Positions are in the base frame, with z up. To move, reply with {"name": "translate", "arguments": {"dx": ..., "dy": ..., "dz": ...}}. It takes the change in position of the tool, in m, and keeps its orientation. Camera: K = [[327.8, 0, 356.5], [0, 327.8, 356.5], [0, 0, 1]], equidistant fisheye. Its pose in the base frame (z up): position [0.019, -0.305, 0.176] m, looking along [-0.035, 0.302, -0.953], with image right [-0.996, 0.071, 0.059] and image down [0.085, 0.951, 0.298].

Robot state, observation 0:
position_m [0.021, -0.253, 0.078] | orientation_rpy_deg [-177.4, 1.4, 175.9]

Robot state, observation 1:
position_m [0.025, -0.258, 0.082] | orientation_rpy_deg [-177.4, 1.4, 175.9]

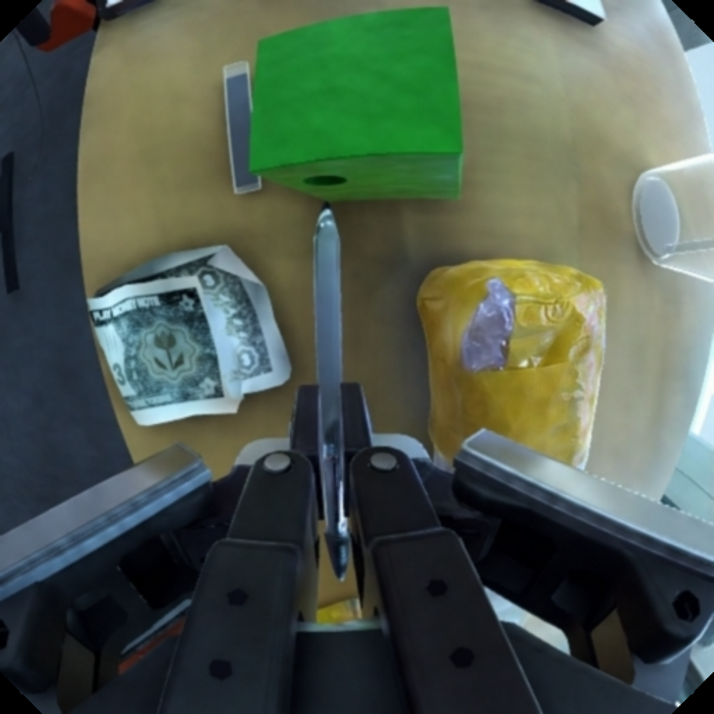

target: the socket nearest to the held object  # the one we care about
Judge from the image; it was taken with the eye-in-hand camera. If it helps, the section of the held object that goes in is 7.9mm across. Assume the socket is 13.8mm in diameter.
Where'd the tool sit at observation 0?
[0.021, -0.253, 0.078]
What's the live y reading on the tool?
-0.258
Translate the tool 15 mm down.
{"name": "translate", "arguments": {"dx": 0.000, "dy": 0.000, "dz": -0.015}}
